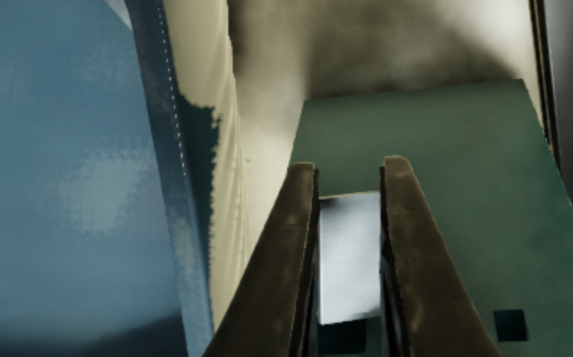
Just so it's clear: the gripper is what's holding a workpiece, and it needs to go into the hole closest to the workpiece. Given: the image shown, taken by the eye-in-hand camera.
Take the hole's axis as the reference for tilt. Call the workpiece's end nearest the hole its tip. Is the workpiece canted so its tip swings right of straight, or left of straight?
Left

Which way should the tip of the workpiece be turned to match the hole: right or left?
Right

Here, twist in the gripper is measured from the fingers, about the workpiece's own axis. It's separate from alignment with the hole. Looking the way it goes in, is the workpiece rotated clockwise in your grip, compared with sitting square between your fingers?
No

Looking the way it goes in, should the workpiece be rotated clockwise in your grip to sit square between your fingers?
Yes

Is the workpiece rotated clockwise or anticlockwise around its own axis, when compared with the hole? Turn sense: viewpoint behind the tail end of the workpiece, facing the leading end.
anticlockwise

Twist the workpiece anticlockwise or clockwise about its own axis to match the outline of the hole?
clockwise

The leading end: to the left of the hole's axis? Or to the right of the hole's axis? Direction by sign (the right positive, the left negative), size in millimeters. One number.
5.4

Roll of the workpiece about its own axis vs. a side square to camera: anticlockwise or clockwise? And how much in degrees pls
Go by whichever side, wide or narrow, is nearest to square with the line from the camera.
anticlockwise, 9°

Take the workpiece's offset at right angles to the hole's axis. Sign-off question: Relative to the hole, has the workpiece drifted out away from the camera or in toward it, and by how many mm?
Out away from the camera, 1.0 mm

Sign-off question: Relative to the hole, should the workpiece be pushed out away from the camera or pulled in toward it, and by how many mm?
In toward the camera, 1.0 mm
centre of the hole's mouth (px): (327, 332)
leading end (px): (351, 303)
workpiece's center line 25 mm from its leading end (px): (351, 188)
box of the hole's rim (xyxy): [286, 309, 367, 356]
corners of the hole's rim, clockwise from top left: (293, 313), (367, 309), (365, 353), (286, 356)
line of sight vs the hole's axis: 37°
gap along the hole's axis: 3.1 mm
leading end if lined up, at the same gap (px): (324, 319)
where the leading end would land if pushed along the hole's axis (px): (354, 316)
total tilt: 10°
